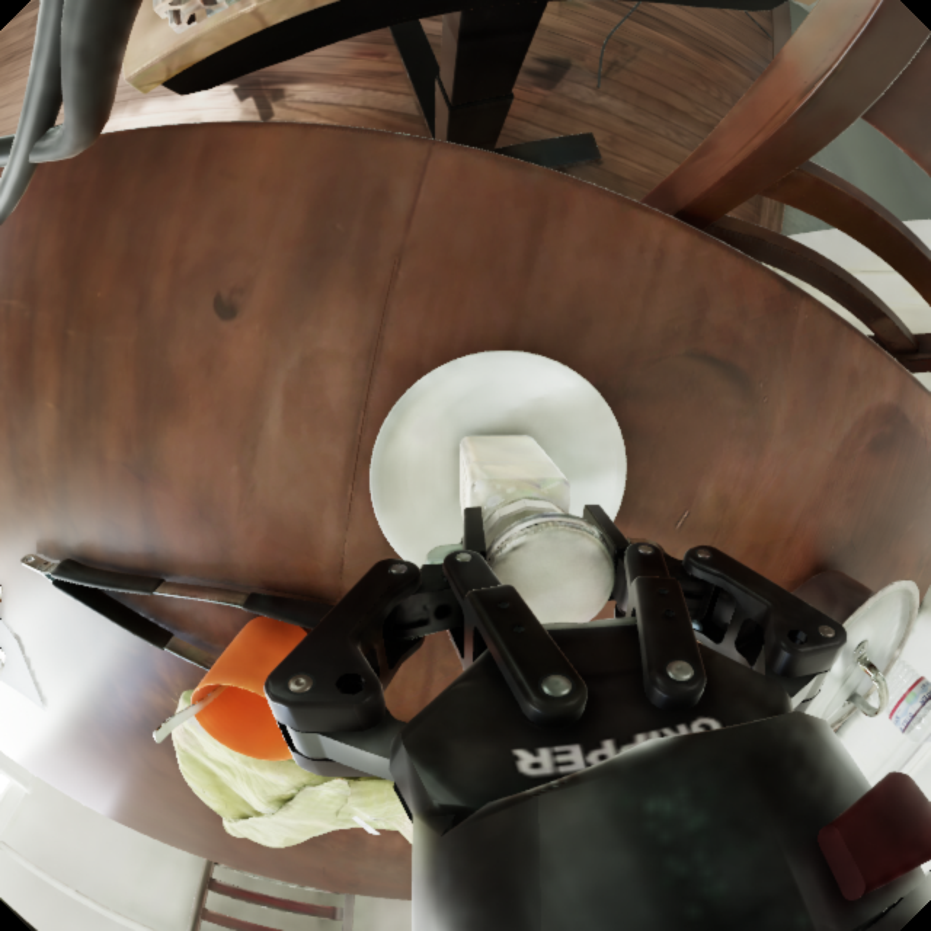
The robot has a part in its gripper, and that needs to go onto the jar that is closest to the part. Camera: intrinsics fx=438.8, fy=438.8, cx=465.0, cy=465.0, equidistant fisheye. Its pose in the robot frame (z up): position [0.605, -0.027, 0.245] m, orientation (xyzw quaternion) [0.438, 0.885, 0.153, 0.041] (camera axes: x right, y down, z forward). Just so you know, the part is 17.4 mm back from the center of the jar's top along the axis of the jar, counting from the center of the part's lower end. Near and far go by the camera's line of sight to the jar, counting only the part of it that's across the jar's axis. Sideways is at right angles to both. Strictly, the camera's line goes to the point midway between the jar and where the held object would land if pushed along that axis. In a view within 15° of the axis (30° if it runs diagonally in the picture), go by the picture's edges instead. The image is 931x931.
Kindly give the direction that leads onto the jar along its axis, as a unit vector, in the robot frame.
[0.00, 0.00, -1.00]

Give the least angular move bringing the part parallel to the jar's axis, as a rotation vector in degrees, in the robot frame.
[-2, -3, 0]

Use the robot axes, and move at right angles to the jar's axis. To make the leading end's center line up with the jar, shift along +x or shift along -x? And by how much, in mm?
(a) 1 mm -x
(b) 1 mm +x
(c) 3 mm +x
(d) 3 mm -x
c

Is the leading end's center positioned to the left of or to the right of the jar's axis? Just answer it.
right

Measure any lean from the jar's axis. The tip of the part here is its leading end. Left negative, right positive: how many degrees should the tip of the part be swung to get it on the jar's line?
-3°

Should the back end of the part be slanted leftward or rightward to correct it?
It should be slanted rightward.

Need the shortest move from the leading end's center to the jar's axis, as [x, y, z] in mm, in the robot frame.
[3.4, -0.1, 0.0]

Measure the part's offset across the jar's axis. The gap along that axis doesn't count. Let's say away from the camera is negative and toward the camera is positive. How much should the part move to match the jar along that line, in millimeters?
-2 mm
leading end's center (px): [546, 571]
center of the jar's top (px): [529, 553]
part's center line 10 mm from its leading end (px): [551, 588]
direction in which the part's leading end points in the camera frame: [0.00, -0.32, 0.95]
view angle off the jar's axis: 32°
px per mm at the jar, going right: 2.7
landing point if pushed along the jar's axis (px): [535, 546]
